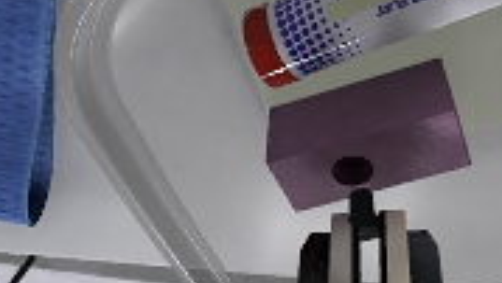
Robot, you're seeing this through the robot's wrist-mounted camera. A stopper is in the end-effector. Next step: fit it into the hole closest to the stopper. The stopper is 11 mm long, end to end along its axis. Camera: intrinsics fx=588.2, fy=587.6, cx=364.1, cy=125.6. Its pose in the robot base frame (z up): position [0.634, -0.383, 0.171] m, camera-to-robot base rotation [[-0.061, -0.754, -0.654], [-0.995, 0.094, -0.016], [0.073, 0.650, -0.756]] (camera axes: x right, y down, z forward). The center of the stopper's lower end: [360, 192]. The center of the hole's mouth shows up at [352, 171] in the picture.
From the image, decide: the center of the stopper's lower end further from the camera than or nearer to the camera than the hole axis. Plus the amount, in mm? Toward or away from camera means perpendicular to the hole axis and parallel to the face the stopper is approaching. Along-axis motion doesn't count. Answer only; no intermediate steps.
0 mm

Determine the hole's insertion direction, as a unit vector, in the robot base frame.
[0.00, 0.00, -1.00]

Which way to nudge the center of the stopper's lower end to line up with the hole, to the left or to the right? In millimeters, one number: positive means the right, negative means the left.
-2

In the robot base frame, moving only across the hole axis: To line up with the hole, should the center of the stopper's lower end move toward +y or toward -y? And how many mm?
2 mm +y

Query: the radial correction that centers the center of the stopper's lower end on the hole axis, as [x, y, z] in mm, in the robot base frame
[0.0, 1.5, 0.0]

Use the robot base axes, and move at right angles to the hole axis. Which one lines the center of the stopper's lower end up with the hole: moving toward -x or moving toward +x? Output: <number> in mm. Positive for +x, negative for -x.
0

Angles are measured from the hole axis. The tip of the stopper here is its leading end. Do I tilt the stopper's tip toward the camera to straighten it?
No.

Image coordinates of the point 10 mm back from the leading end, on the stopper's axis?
[363, 230]

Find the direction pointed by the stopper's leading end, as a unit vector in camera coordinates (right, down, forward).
[-0.07, -0.84, 0.54]

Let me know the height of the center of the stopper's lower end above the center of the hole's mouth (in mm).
7

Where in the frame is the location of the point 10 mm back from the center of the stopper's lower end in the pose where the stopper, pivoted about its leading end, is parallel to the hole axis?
[363, 223]

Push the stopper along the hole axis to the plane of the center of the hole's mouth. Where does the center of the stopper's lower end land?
[358, 170]

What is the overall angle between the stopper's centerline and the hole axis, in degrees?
17
